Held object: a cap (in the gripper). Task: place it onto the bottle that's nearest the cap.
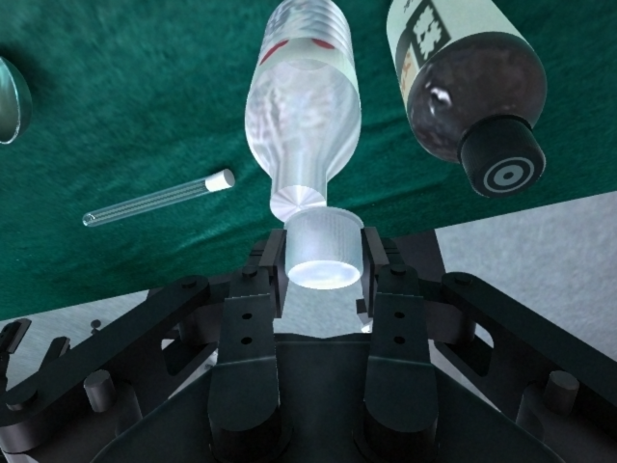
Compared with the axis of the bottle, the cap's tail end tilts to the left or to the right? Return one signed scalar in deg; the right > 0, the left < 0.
0
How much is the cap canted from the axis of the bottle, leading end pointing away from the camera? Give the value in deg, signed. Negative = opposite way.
-9
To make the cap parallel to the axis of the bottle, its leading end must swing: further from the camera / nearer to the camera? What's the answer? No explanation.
further
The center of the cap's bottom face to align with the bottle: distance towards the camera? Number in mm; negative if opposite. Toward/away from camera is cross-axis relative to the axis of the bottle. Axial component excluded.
-0.5
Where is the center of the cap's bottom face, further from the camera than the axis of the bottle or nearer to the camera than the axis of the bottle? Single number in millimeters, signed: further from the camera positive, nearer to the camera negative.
-0.5
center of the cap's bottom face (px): [323, 229]
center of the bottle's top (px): [298, 206]
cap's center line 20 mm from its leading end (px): [323, 271]
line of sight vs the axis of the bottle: 47 degrees
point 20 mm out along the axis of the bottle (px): [296, 241]
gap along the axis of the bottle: 13.5 mm
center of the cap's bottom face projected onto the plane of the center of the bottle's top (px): [323, 206]
